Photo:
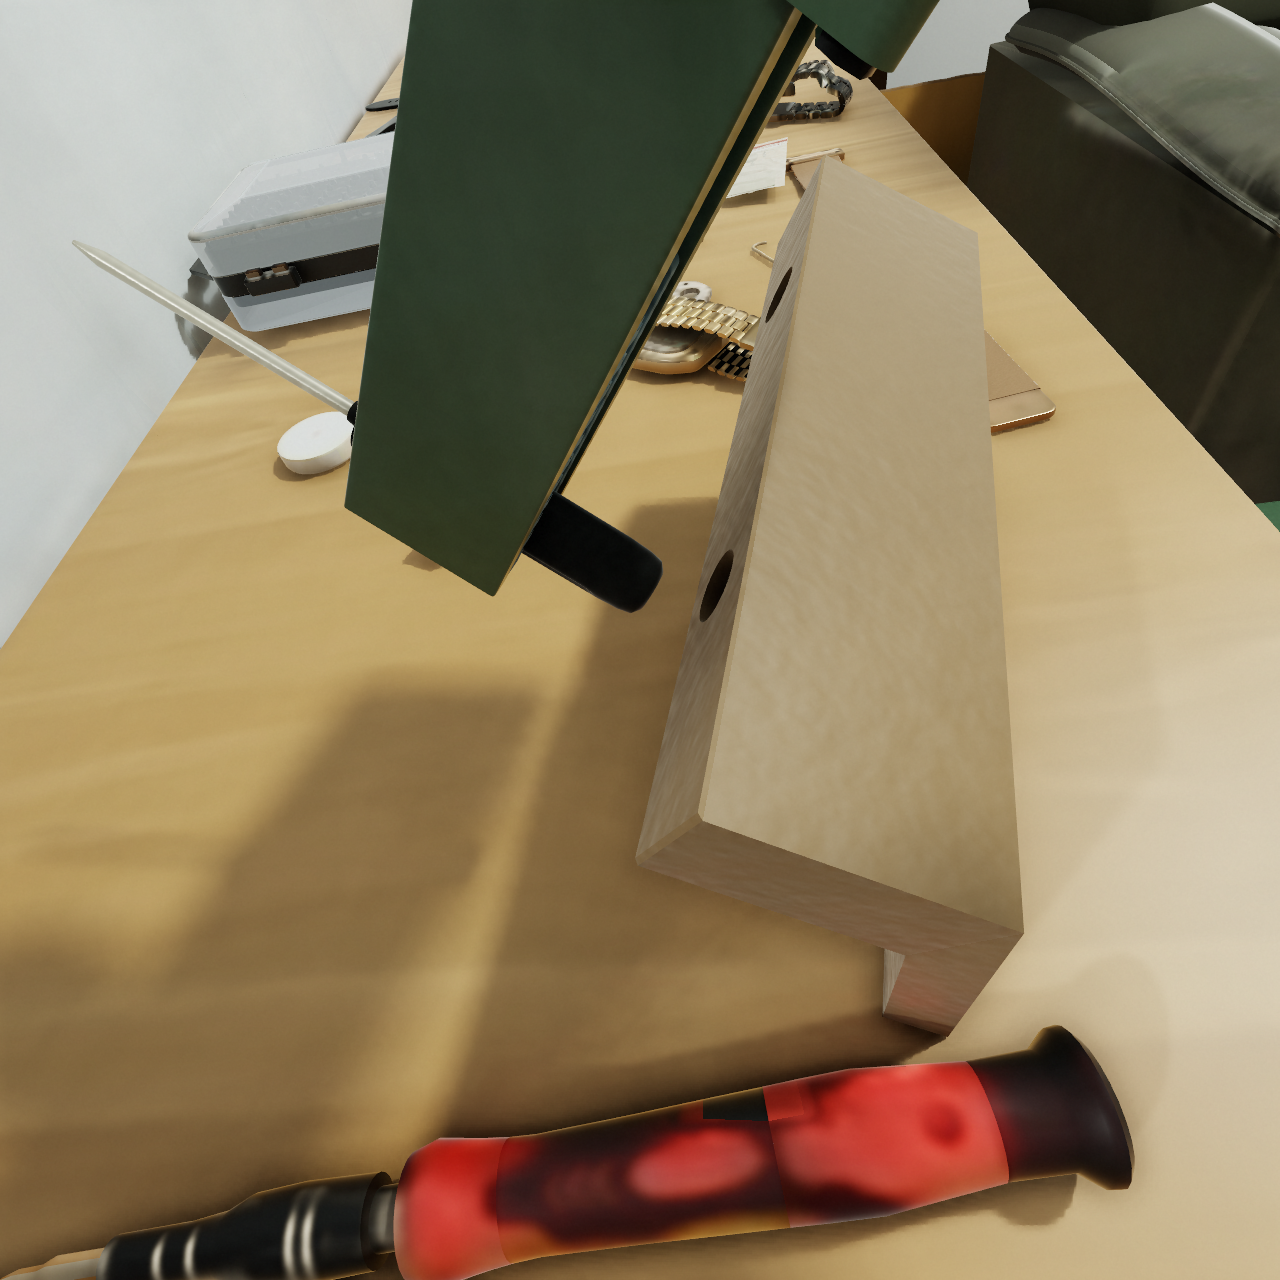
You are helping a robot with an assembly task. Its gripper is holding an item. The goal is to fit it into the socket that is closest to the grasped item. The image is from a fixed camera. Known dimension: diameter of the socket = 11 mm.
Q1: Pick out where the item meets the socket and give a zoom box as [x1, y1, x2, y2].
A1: [430, 470, 790, 830]
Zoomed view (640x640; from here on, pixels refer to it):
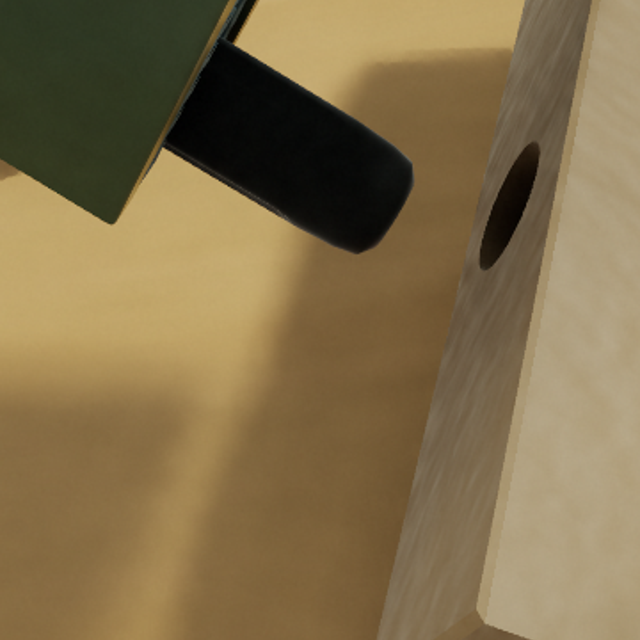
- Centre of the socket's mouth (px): (508, 206)
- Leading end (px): (393, 214)
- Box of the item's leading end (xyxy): [365, 166, 422, 261]
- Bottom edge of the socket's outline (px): (482, 270)
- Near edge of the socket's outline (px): (524, 210)
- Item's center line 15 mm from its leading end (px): (241, 122)
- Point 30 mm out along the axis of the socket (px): (149, 60)
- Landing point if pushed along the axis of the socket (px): (469, 244)

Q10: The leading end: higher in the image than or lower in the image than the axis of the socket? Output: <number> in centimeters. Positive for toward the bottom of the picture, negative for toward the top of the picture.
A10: 0.4

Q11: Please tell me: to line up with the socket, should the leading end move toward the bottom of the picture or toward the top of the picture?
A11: Up

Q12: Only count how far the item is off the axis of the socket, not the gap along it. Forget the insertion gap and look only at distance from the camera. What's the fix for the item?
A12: Move it toward the camera.

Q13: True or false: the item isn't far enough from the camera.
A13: False

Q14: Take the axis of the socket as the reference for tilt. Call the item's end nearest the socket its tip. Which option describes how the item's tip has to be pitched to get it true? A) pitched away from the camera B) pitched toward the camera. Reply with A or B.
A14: A

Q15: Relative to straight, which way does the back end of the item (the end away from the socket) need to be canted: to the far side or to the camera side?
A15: Camera side

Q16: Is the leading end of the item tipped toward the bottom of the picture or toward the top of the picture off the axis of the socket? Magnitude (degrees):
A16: Down, 9.3 degrees

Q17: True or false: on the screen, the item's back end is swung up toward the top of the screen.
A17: True
